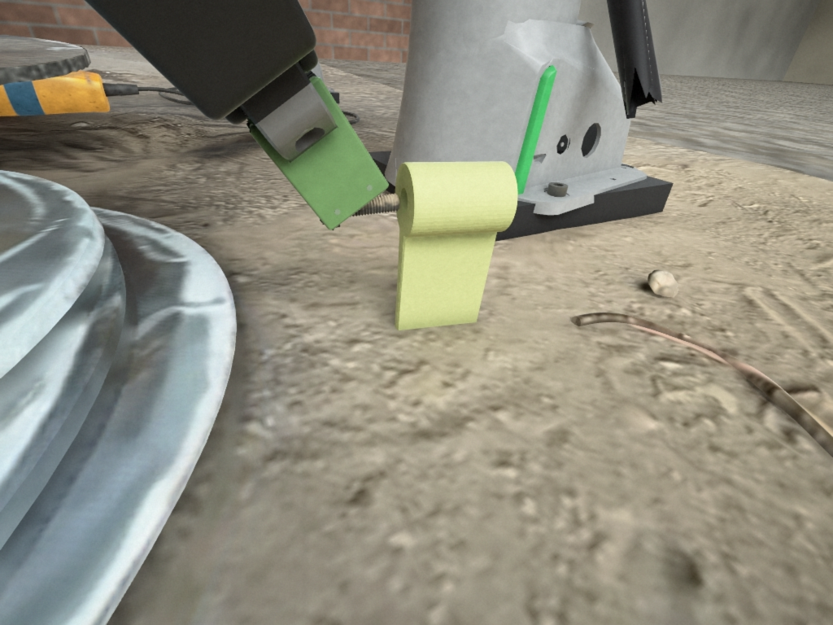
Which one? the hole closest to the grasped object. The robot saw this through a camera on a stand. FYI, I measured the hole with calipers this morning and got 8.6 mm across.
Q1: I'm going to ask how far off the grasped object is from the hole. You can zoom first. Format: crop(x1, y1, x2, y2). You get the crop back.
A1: crop(330, 150, 430, 250)
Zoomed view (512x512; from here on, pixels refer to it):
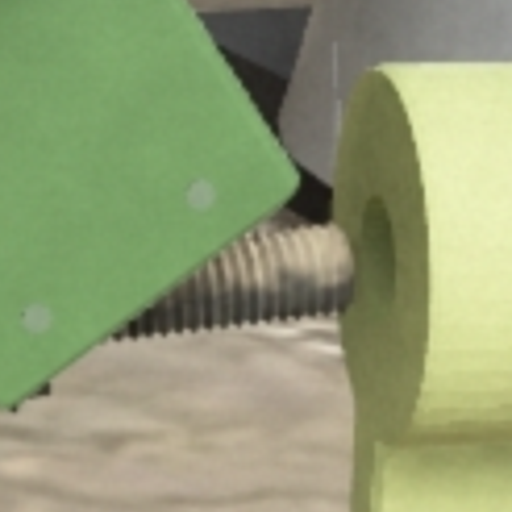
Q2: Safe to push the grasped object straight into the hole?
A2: No. Swing the grasped object's rear end 5° toward the top of the picture, pivoting on its leading end. Then slide it straight in.
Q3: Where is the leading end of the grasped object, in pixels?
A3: (344,267)
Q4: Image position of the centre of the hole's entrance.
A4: (377,261)
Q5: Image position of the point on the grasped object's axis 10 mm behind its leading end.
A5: (196,285)
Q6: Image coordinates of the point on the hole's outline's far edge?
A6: (360,262)
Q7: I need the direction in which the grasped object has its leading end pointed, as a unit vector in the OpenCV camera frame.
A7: [0.95, -0.18, 0.24]
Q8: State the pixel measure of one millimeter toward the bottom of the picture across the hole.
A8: 15.6
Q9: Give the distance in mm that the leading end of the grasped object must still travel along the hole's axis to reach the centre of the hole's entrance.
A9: 2.2 mm
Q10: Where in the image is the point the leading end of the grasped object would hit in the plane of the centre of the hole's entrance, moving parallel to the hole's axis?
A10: (376,266)
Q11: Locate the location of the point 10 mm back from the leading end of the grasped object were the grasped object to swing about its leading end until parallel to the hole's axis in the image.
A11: (195,273)
